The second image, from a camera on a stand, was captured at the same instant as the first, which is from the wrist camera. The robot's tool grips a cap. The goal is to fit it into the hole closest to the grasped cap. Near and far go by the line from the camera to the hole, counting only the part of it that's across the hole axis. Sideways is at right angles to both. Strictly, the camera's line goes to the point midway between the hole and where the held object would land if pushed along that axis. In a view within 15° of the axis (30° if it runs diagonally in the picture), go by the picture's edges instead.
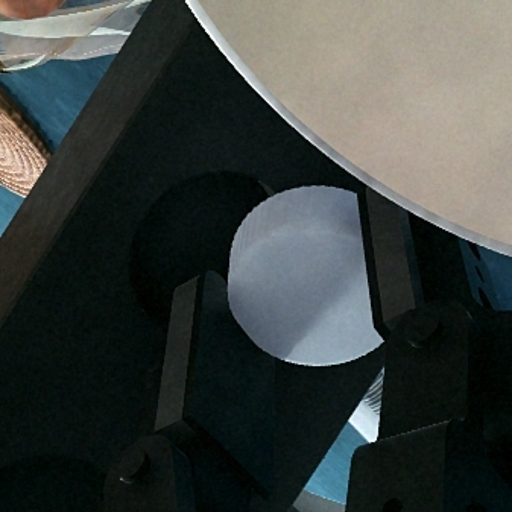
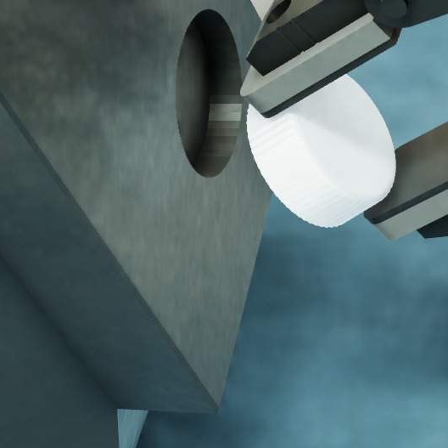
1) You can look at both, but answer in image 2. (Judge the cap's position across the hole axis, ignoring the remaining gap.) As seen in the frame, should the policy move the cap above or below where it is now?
Above

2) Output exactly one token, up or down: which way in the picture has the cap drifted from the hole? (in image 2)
down

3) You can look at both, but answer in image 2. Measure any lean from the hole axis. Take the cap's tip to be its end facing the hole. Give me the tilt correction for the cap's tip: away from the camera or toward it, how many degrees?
Toward the camera, 16°

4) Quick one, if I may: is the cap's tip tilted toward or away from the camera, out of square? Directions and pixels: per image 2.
Away

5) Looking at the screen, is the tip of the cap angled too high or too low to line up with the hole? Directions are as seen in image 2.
Too low

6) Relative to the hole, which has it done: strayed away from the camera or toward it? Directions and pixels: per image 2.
away

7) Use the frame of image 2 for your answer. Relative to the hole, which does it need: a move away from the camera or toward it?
toward
